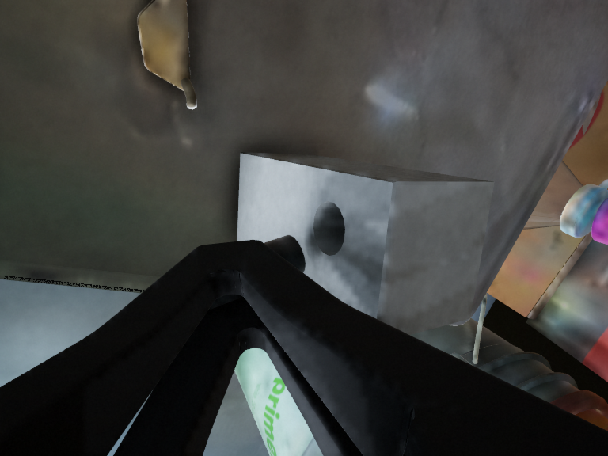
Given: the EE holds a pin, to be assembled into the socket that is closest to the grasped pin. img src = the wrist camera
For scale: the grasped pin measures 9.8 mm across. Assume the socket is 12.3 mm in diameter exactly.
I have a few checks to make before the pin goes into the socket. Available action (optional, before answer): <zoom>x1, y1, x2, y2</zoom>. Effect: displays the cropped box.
<zoom>240, 170, 430, 360</zoom>
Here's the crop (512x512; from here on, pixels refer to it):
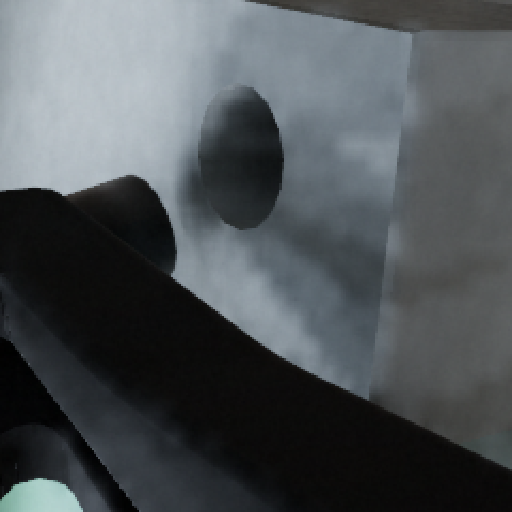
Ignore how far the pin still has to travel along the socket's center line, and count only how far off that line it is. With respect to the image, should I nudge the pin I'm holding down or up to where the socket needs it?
up
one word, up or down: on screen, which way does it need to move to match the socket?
up
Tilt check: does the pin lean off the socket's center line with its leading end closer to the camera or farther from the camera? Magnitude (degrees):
6° closer
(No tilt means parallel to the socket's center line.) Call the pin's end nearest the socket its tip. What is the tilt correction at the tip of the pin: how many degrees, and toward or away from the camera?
6° away from the camera
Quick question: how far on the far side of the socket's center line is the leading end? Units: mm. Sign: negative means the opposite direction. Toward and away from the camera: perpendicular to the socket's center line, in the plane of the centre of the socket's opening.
7.2
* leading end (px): (151,225)
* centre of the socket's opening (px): (238,157)
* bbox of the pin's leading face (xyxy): [123, 172, 180, 279]
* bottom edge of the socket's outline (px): (245,230)
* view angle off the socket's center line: 55°
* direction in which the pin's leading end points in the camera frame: [0.86, -0.28, 0.43]
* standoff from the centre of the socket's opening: 4.9 mm
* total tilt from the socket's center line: 14°
